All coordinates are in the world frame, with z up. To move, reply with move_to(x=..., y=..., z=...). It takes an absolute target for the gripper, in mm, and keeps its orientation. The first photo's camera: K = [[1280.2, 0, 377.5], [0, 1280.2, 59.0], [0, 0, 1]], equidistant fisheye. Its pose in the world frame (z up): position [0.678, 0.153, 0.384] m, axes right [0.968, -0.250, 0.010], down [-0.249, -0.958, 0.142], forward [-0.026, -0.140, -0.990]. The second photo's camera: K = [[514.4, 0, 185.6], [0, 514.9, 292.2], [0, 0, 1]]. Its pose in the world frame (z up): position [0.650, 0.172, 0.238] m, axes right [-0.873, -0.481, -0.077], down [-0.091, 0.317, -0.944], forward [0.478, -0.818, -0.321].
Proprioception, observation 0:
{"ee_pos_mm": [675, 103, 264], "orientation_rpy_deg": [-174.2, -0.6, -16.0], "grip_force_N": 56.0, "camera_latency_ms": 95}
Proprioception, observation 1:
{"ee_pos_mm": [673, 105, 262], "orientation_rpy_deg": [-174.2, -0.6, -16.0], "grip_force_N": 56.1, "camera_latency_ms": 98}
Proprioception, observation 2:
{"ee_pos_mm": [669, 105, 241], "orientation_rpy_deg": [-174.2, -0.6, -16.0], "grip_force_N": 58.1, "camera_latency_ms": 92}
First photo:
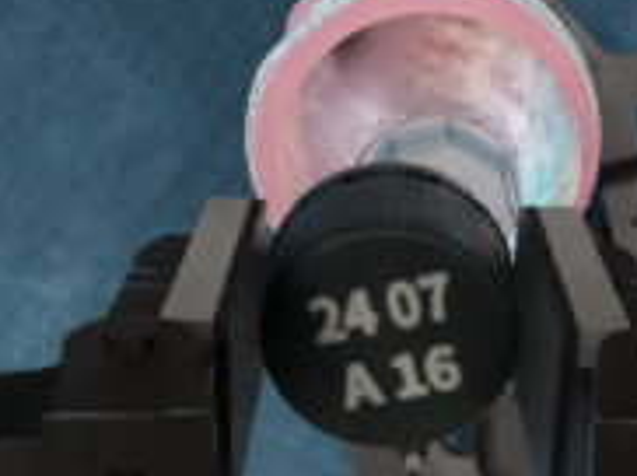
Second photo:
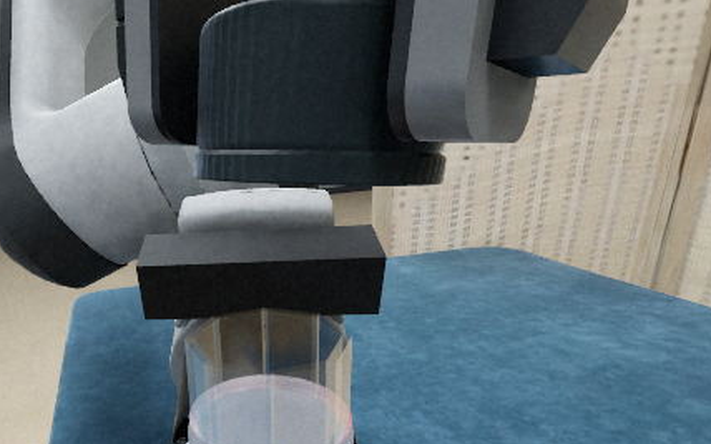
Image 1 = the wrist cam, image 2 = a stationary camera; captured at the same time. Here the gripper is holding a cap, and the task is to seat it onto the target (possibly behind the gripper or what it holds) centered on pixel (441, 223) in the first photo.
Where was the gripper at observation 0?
[675, 103, 264]
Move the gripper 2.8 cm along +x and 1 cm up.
move_to(x=697, y=105, z=251)
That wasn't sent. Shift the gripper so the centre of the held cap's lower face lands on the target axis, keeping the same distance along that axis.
move_to(x=677, y=103, z=241)
